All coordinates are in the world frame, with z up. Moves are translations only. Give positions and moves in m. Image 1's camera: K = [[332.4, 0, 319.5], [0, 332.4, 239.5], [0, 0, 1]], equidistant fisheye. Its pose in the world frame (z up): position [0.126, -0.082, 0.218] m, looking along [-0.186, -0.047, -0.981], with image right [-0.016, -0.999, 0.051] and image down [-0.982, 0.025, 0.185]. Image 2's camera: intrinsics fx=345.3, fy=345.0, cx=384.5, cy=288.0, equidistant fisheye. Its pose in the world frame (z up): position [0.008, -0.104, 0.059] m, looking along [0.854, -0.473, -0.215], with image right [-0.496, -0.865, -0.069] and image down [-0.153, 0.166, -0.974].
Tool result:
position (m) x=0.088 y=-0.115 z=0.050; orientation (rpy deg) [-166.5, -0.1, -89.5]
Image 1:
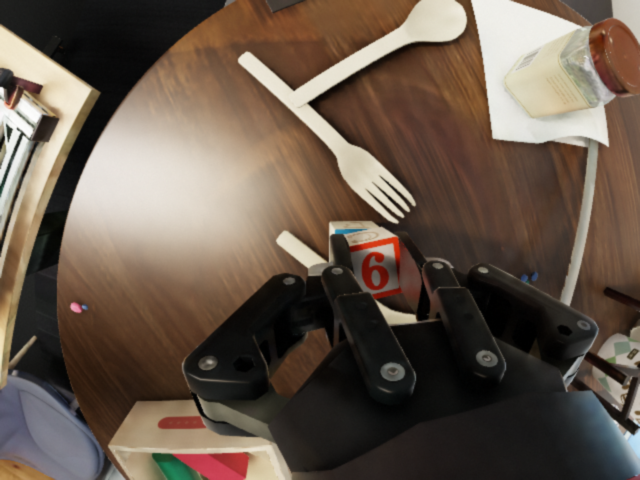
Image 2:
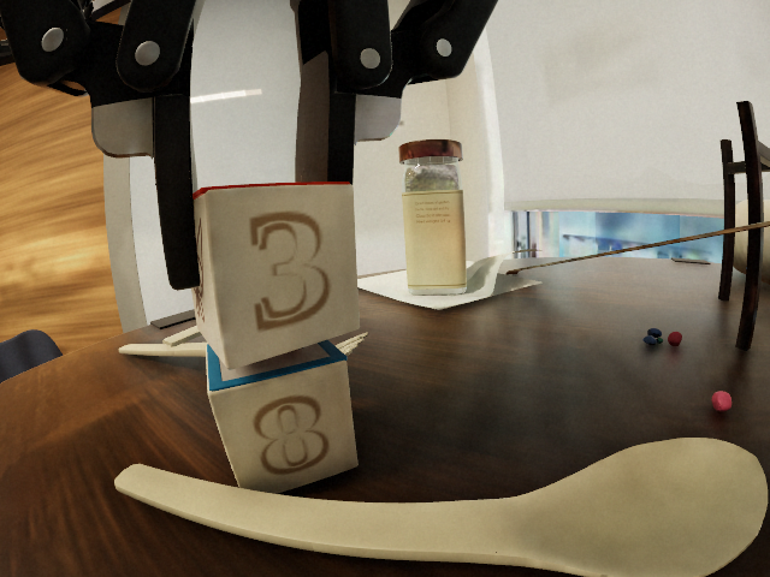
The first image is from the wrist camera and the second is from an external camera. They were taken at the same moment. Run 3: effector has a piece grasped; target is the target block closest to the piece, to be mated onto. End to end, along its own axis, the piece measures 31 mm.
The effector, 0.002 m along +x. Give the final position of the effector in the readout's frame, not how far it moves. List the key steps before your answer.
Now at x=0.088 y=-0.115 z=0.050
Move by x=0.002 y=0.000 z=0.000
x: 0.088 + 0.002 = 0.090
y: -0.115 + 0.000 = -0.115
z: 0.050 + 0.000 = 0.050
So: x=0.090 y=-0.115 z=0.050
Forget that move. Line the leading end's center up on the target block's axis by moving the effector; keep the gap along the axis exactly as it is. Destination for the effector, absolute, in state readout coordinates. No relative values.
x=0.089 y=-0.114 z=0.050
